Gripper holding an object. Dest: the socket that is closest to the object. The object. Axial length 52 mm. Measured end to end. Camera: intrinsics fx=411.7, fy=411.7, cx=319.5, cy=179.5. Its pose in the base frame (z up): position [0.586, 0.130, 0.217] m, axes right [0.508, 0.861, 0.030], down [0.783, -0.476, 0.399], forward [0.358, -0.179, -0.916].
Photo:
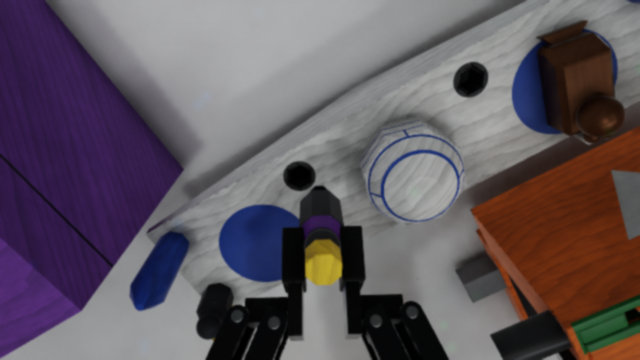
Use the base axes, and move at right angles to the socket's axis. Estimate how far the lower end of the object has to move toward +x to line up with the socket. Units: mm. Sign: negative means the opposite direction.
-2.3
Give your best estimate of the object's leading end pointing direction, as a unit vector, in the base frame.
[0.02, 0.00, -1.00]
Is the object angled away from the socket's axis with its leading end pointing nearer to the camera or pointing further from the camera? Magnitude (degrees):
1° further
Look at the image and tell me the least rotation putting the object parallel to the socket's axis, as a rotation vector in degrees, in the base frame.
[0, 1, 0]
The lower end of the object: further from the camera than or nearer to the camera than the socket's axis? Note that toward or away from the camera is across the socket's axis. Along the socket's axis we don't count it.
Nearer
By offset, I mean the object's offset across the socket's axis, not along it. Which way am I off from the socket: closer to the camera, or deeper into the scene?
Closer to the camera.
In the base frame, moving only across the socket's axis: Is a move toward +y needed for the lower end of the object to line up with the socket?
No
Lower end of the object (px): (319, 191)
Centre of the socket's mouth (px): (299, 176)
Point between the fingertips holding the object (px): (321, 227)
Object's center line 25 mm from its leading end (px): (321, 223)
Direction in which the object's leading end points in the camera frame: [-0.02, -0.38, 0.92]
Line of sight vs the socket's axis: 23°
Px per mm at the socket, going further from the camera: 2.1
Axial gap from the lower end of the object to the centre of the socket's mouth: 20.4 mm
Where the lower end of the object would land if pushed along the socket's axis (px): (317, 171)
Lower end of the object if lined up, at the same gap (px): (298, 196)
